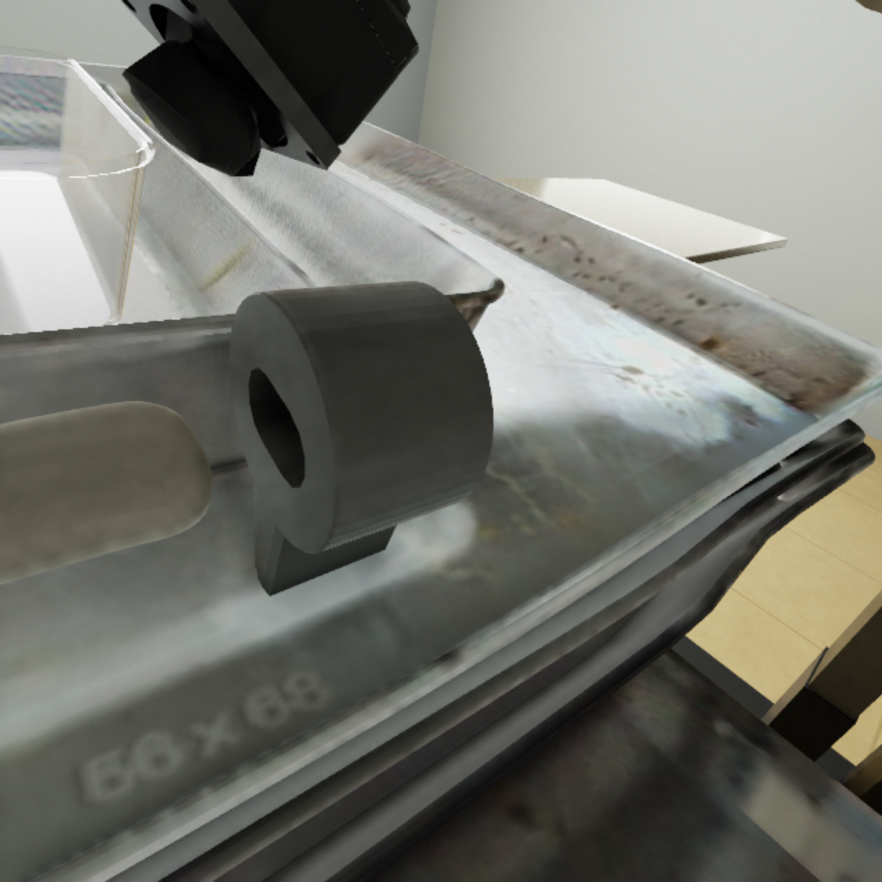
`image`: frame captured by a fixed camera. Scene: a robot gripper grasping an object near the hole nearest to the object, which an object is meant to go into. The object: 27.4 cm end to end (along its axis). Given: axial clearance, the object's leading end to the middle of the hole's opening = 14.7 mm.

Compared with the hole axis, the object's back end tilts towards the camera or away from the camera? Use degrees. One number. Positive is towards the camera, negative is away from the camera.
1

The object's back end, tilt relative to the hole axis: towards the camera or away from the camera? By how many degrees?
towards, 1 degree

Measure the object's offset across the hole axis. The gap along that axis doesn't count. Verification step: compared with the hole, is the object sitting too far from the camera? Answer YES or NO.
NO

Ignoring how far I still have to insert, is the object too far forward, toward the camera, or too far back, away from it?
It's too far forward.
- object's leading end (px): [199, 454]
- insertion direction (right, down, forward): [0.80, -0.22, 0.56]
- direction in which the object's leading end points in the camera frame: [0.78, -0.25, 0.58]
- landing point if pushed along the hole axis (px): [280, 436]
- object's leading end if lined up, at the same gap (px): [194, 444]
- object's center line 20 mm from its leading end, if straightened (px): [63, 484]
